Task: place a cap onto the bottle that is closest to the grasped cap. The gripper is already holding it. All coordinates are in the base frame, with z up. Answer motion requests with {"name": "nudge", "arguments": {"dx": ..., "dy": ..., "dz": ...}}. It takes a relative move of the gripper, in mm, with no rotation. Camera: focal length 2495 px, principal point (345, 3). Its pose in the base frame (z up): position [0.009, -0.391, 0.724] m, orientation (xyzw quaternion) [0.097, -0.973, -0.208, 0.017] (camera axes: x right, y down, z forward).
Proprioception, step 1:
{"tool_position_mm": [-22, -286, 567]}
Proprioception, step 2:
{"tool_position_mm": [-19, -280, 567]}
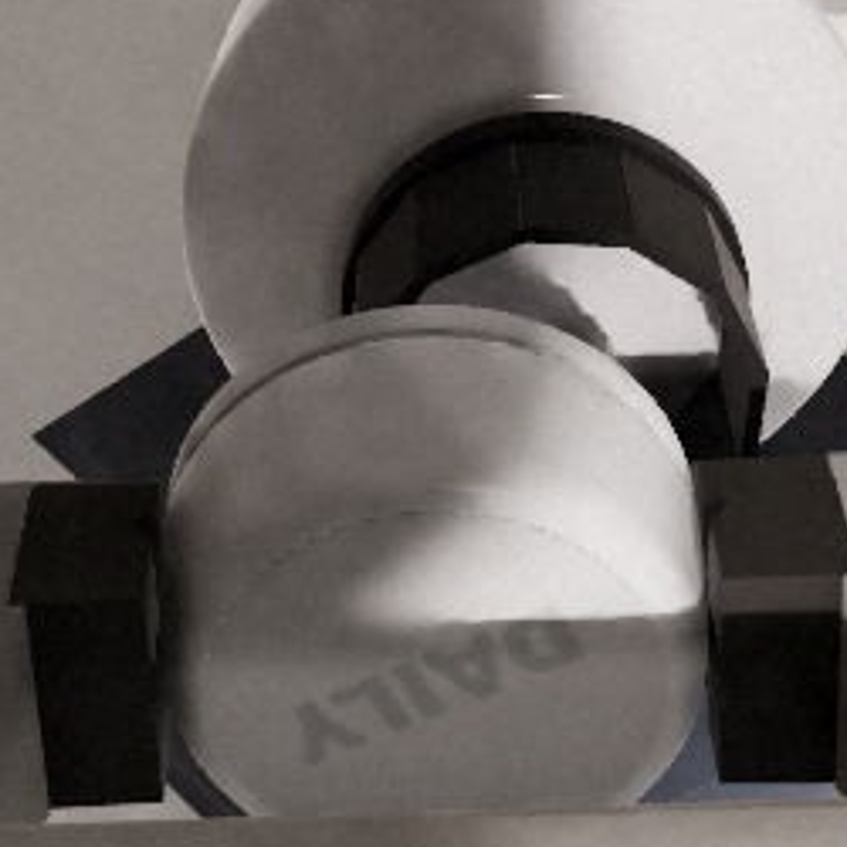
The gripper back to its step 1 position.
{"name": "nudge", "arguments": {"dx": -3, "dy": -6, "dz": 0}}

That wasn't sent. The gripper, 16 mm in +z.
{"name": "nudge", "arguments": {"dx": 0, "dy": 0, "dz": 16}}
